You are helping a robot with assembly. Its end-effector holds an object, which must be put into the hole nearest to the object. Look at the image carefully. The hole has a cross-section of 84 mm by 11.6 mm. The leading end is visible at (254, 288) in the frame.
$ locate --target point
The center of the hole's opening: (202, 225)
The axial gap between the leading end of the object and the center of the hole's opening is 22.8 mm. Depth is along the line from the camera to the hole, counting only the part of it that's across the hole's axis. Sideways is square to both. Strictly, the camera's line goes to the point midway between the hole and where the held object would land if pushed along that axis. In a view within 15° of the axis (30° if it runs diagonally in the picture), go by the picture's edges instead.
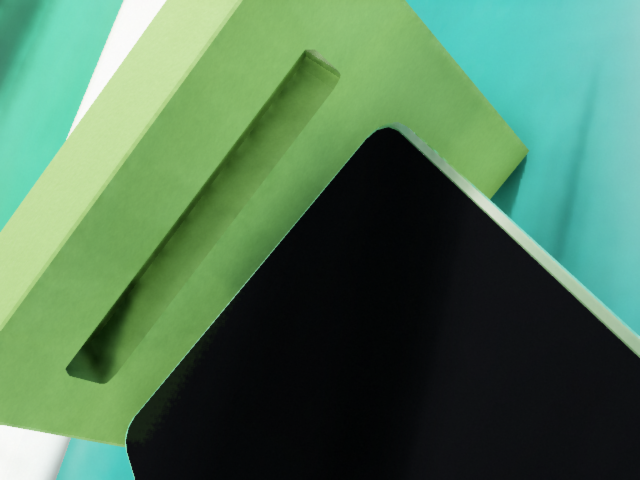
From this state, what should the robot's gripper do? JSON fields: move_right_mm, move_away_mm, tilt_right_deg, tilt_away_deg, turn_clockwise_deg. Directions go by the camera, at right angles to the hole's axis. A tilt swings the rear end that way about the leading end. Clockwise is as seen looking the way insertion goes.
{"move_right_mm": -0.2, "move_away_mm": -0.7, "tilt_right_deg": 6, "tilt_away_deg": -1, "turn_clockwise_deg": 4}
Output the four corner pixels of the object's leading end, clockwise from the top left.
(376, 116), (402, 136), (152, 431), (120, 426)
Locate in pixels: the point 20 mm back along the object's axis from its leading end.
(299, 366)
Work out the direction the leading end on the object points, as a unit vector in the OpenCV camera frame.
[-0.44, -0.59, 0.68]
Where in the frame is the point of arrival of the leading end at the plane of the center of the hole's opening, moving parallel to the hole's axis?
(204, 227)
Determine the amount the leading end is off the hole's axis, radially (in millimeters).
0.8
